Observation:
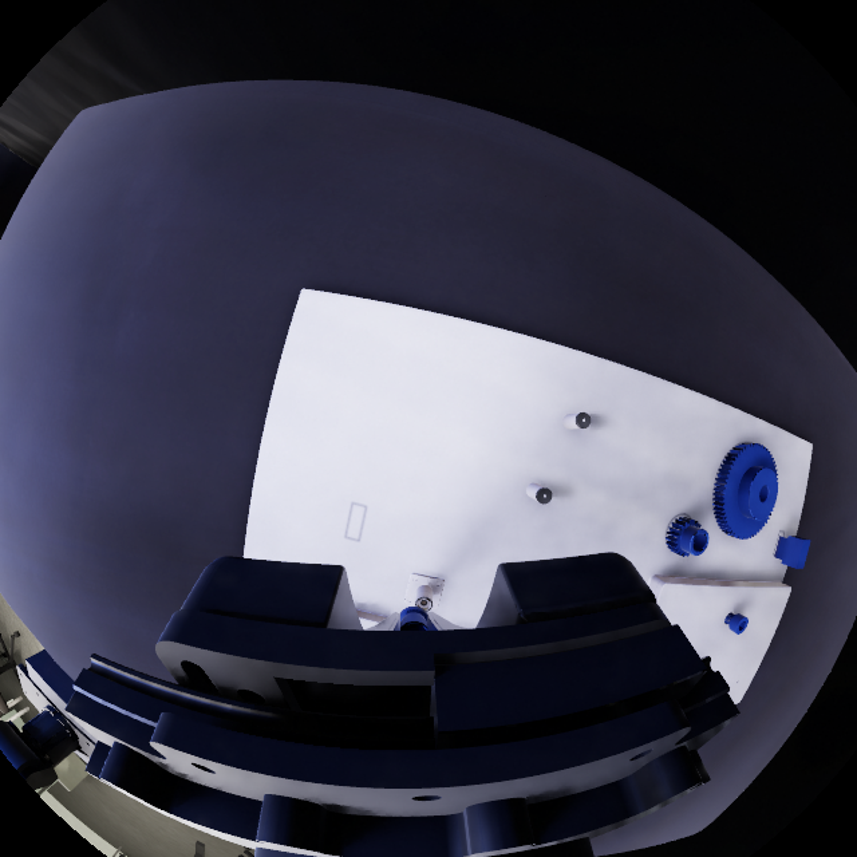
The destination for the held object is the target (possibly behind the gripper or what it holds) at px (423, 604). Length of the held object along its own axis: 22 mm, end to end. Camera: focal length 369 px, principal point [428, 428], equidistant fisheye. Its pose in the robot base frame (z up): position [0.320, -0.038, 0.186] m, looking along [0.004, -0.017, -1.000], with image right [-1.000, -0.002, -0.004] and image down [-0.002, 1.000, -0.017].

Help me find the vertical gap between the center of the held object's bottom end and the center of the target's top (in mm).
11.8 mm

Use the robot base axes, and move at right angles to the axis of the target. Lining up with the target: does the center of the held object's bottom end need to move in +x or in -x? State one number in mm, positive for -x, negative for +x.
4.5

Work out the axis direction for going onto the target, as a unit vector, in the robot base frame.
[0.00, 0.00, -1.00]

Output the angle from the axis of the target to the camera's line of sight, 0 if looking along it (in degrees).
26°

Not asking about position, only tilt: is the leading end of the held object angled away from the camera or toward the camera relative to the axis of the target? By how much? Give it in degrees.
Away, 2°

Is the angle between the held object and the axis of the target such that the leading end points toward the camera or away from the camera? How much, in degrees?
Away, 2°

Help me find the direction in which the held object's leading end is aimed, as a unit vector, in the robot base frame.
[0.06, 0.03, -1.00]

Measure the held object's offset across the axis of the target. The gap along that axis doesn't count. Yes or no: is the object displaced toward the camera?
No

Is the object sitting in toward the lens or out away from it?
out

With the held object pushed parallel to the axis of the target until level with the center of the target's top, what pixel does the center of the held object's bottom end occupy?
[414, 607]

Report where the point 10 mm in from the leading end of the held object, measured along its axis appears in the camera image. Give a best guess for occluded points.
[413, 629]

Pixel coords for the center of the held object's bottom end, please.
[413, 619]

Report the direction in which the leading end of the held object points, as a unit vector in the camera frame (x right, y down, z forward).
[-0.05, 0.04, 1.00]
